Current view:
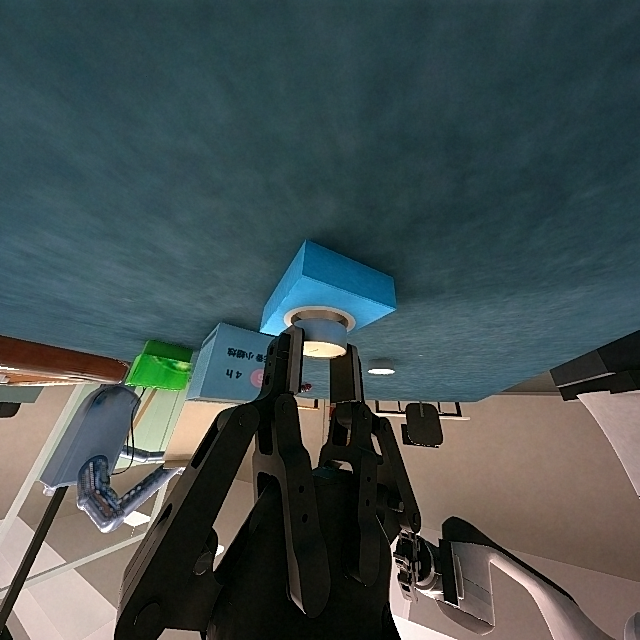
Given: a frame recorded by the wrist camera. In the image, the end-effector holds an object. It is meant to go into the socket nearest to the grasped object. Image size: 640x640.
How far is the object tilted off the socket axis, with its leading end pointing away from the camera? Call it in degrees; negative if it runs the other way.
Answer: 0

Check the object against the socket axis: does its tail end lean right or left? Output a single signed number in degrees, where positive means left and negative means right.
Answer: 0

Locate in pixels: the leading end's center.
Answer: (319, 329)

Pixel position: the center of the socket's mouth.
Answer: (319, 323)

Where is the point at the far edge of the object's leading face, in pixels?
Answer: (318, 339)

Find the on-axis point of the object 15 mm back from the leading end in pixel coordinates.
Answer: (317, 351)

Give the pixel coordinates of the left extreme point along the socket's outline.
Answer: (290, 321)

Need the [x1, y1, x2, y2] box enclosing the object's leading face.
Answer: [291, 317, 347, 339]

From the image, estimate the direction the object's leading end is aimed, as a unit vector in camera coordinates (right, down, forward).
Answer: [0.06, -0.90, 0.42]

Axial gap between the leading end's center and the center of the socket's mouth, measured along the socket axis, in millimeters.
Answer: 4.1 mm

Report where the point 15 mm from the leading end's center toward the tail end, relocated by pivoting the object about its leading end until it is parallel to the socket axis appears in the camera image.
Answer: (317, 351)

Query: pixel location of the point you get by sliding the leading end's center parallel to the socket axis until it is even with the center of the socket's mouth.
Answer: (319, 324)

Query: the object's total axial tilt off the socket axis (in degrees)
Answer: 0 degrees
